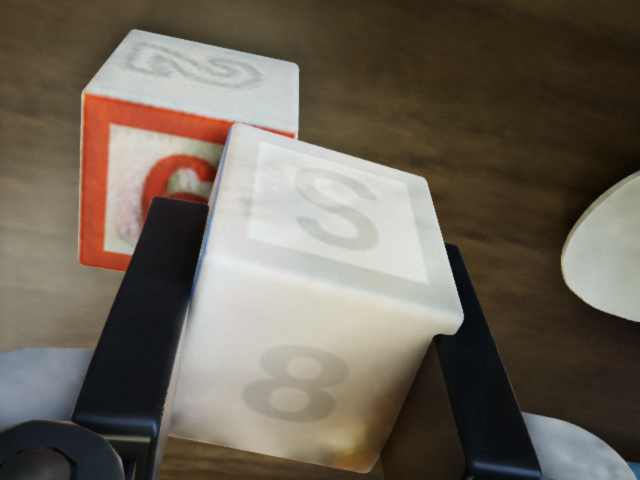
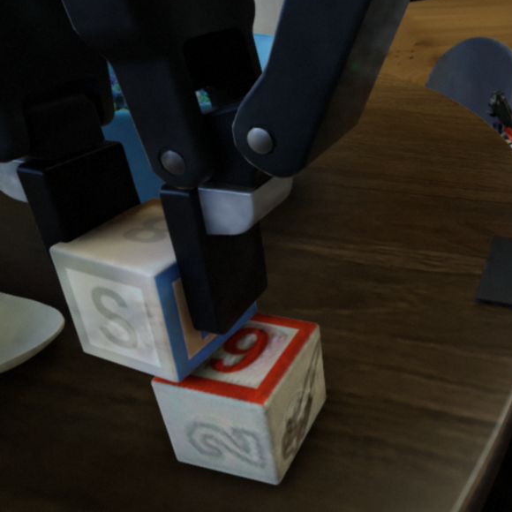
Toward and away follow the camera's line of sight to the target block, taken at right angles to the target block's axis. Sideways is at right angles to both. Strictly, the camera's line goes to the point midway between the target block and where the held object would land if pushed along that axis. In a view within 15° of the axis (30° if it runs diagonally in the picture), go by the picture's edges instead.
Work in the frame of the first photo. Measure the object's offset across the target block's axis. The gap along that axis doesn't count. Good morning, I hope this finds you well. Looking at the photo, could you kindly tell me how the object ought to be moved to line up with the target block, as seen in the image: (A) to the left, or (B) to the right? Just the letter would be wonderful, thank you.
A
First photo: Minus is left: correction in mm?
-18.0 mm
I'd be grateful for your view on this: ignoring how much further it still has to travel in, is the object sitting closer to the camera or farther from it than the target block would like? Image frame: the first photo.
farther
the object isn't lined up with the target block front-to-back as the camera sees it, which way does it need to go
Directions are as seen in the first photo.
forward, toward the camera
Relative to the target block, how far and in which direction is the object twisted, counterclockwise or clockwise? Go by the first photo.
It's twisted 6.4° clockwise.
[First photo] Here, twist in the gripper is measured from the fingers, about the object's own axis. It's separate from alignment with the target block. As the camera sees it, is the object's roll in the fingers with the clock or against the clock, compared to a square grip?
with the clock
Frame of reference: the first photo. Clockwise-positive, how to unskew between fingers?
-6.2°
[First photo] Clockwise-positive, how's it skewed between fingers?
+6.2°
